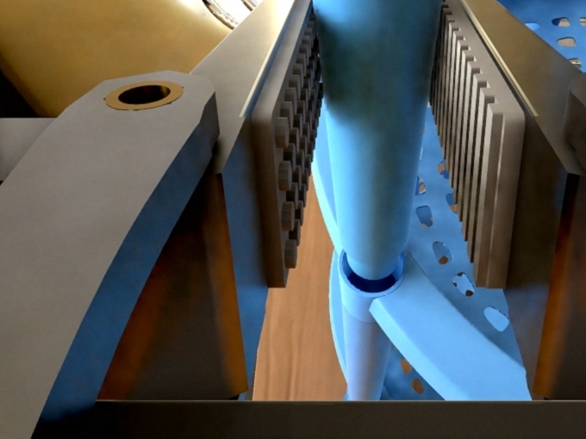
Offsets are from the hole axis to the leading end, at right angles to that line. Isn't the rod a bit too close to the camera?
No

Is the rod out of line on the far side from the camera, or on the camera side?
On the far side from the camera, 2.3 mm.
